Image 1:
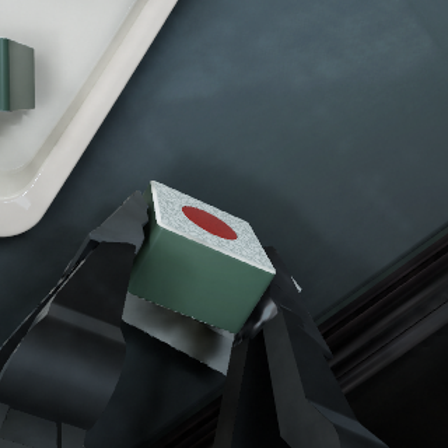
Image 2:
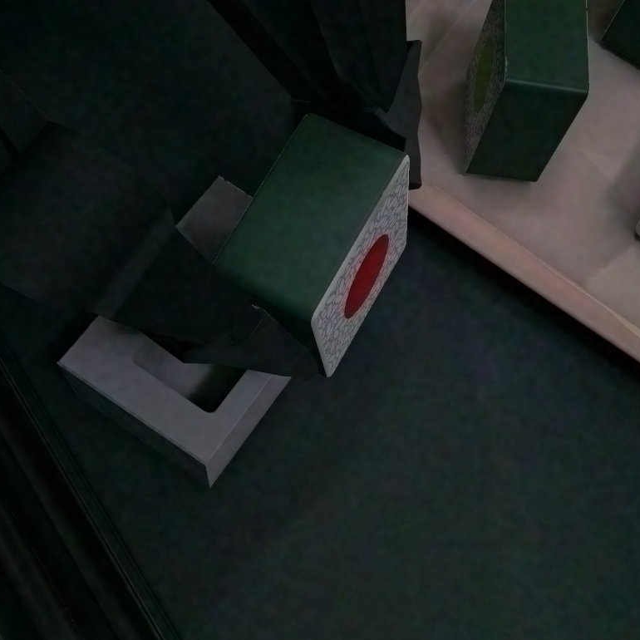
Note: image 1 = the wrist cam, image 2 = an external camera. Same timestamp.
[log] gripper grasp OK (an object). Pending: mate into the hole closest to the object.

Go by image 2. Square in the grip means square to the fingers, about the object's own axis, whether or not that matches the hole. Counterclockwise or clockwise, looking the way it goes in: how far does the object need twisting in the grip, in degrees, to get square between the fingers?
clockwise, 3 degrees

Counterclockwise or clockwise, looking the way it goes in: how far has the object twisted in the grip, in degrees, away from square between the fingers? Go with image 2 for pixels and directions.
counterclockwise, 3 degrees

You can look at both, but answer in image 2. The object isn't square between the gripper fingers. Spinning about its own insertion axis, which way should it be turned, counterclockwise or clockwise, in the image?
clockwise

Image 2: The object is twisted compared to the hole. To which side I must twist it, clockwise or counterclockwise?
Clockwise

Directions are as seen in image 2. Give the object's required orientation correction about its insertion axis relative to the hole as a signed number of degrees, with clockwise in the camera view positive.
4°

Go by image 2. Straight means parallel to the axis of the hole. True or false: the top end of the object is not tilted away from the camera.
True

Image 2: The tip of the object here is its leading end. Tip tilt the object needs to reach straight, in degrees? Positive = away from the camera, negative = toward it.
-4°

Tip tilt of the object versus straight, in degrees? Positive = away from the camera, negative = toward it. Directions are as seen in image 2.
+4°

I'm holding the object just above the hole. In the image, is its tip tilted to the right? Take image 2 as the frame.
Yes

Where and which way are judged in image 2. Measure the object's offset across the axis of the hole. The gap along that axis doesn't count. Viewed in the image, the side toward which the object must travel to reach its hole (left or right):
Left

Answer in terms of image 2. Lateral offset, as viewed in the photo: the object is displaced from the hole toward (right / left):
Right

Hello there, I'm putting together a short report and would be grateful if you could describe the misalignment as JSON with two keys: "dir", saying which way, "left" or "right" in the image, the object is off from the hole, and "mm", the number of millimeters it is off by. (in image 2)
{"dir": "right", "mm": 24.1}

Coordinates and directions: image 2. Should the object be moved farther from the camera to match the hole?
No

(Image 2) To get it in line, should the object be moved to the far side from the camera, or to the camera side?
To the camera side, 7.7 mm.
